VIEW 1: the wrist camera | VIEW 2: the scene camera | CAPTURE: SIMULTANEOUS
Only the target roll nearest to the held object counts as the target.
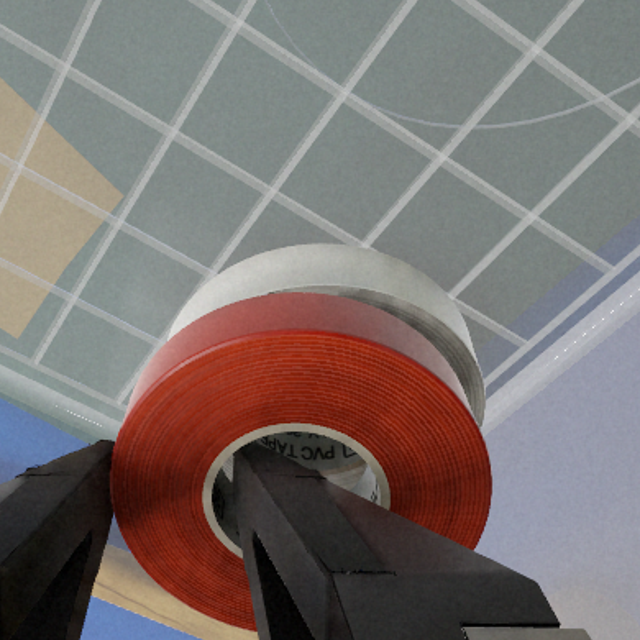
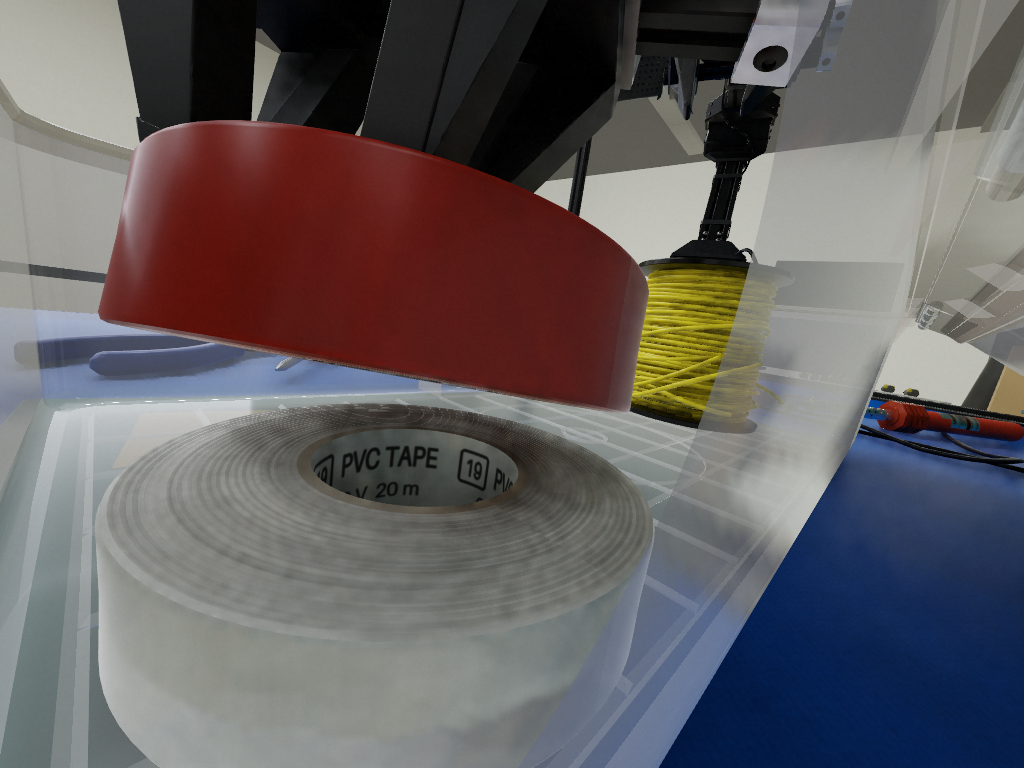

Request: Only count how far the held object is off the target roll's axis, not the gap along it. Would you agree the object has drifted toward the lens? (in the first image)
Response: Yes
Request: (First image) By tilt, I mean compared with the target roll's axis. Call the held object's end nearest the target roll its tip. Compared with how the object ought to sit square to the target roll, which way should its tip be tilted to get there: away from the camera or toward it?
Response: Toward it
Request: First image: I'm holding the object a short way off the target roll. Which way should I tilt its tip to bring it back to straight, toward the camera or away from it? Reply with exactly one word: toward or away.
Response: toward
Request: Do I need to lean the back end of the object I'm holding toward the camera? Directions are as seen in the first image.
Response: No.
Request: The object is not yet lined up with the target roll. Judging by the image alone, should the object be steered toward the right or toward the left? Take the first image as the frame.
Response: Toward the right
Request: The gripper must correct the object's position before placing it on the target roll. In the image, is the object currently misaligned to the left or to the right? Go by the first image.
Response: To the left
